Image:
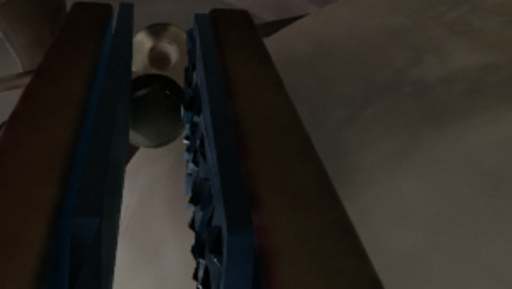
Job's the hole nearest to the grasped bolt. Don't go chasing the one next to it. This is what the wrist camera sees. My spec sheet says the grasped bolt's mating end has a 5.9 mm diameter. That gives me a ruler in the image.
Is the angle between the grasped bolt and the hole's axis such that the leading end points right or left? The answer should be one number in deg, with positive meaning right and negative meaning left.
-5.3
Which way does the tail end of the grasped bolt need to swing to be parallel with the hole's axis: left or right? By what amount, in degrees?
Left, 5.3 degrees
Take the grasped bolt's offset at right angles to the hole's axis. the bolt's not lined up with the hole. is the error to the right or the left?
to the left
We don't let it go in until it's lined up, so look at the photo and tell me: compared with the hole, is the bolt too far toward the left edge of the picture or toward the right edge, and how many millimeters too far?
Toward the left edge, 6.5 mm
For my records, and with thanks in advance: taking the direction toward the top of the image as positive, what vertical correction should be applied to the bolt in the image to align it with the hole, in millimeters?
+6.5 mm
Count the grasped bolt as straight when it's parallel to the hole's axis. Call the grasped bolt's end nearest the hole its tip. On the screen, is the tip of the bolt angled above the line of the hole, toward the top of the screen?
Yes
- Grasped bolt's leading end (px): (133, 84)
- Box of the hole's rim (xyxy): [148, 41, 177, 70]
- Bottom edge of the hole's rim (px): (162, 70)
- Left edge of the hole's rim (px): (148, 55)
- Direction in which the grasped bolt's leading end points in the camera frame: [-0.15, -0.10, 0.98]
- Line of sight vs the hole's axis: 5.1 degrees
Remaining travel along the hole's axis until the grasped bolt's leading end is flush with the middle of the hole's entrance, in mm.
Unclear when looking along the axis: about 0 to 12 mm. A side view would help.
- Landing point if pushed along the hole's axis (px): (133, 84)
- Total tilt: 10.7 degrees
